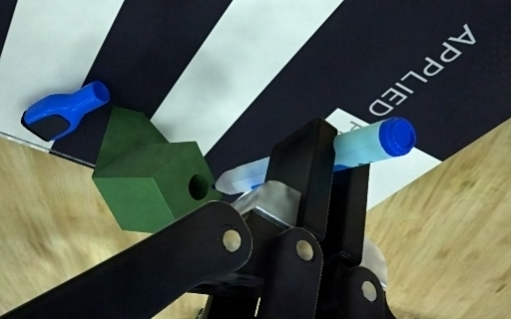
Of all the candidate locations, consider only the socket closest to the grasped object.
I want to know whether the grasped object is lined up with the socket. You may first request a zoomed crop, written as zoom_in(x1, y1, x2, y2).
zoom_in(150, 100, 310, 260)
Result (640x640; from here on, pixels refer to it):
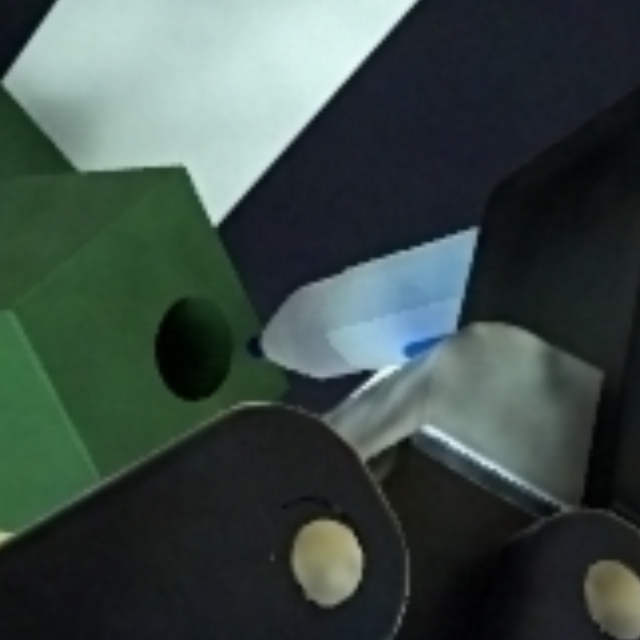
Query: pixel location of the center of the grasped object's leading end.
(254, 348)
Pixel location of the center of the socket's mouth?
(194, 348)
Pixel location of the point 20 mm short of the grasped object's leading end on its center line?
(356, 320)
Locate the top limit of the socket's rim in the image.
(195, 295)
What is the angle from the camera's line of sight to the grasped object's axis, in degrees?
29
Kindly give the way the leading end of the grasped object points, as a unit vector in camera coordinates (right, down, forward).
[-0.53, 0.17, 0.83]
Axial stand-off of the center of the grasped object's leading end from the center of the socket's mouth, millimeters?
11 mm
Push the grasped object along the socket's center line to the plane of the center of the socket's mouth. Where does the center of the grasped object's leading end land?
(176, 347)
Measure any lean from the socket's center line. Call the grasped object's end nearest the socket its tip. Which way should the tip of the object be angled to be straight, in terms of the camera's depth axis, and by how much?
Toward the camera, 17°
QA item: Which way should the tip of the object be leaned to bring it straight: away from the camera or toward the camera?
The tip should be leaned 17° toward the camera.
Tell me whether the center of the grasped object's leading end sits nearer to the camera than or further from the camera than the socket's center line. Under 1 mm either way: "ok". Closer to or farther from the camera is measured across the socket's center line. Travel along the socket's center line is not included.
nearer
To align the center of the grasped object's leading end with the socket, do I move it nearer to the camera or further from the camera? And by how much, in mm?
3 mm further
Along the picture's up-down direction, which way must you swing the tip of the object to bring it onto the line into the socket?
Upward
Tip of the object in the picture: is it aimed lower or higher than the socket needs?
lower
